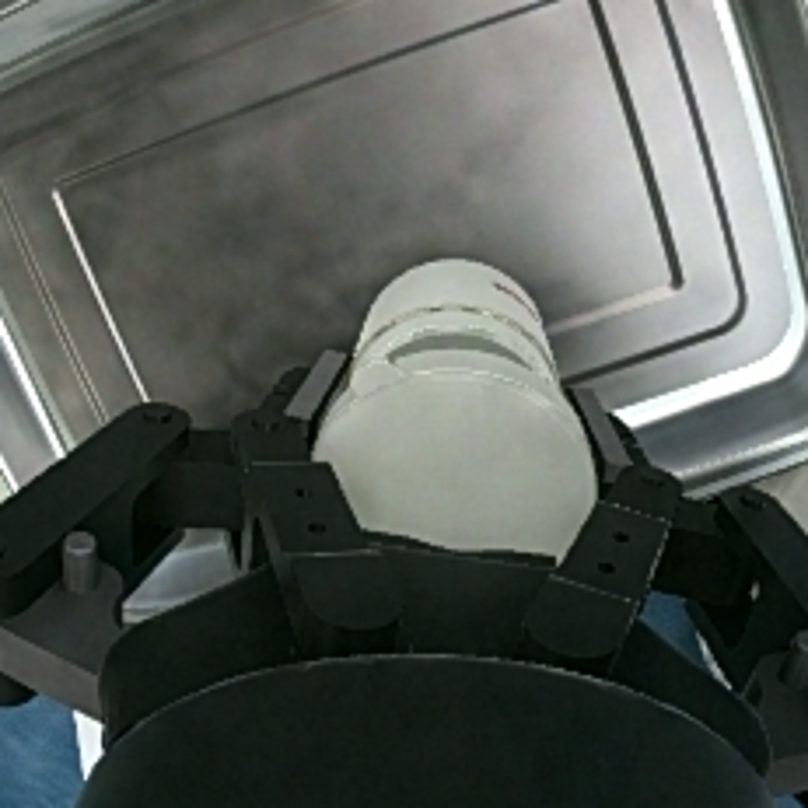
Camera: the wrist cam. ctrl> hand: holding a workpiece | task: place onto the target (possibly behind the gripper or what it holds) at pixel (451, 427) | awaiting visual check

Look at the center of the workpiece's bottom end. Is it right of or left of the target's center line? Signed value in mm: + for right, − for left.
0.3
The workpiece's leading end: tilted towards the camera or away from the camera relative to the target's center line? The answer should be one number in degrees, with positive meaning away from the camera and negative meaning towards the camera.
1
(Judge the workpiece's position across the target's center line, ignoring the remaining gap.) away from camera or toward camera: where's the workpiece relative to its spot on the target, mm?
away from camera, 2.0 mm
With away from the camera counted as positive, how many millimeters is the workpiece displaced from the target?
2.0 mm
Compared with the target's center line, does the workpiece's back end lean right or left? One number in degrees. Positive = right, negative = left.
0
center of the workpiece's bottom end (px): [451, 477]
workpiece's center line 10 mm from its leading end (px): [450, 504]
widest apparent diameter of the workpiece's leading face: 277 px
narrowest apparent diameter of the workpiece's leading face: 238 px
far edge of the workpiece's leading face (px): [447, 587]
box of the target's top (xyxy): [342, 325, 561, 519]
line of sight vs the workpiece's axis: 30 deg
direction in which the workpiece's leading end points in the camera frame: [0.10, -0.23, 0.97]
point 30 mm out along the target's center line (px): [449, 504]
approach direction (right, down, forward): [0.09, -0.24, 0.97]
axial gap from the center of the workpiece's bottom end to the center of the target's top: 16.9 mm
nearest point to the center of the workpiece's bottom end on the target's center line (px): [450, 468]
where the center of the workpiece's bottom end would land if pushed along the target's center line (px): [452, 435]
